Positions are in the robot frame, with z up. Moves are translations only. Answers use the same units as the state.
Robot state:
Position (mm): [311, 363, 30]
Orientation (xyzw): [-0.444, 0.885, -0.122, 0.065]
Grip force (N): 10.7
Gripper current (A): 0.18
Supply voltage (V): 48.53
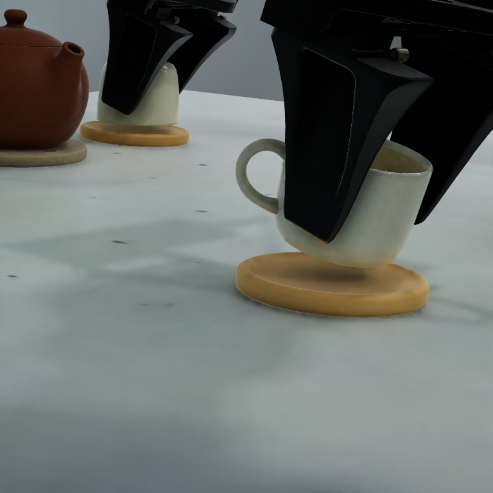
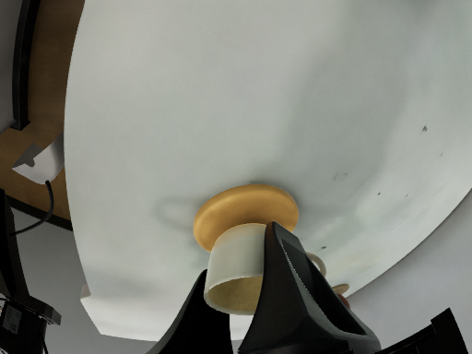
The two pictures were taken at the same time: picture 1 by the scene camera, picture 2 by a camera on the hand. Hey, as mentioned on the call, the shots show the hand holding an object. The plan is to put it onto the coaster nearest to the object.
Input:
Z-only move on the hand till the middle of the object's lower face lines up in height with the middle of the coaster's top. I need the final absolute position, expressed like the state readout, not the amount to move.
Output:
[311, 363, 20]

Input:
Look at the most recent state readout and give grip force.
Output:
10.7 N
